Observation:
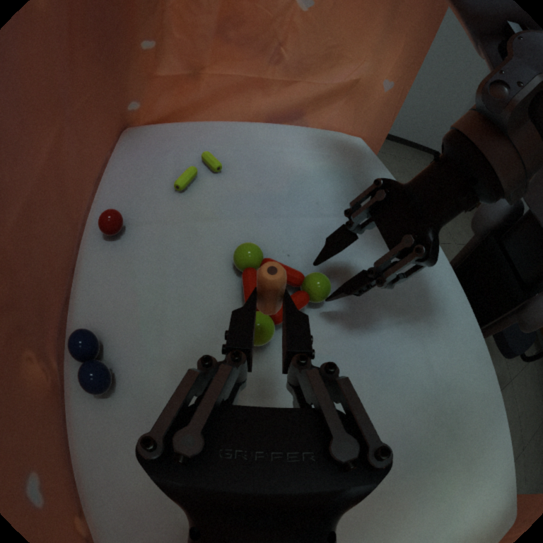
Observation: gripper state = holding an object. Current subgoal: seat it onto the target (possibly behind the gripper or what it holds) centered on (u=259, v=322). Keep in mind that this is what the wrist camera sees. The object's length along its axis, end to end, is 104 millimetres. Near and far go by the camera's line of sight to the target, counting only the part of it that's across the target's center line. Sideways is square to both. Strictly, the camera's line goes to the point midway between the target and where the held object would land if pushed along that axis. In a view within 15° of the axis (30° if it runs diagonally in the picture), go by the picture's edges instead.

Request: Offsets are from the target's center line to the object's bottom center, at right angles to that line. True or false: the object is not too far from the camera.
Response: True
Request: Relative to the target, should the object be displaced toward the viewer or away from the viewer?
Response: Away from the viewer
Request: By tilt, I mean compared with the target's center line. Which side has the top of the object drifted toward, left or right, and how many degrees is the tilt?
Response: Left, 8°
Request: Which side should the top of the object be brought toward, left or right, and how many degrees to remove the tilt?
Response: Right, 8°
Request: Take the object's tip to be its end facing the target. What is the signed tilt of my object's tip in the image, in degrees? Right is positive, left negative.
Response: 8°
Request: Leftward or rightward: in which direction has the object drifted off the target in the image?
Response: Rightward
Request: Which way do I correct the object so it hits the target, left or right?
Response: left
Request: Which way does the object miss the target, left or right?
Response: right
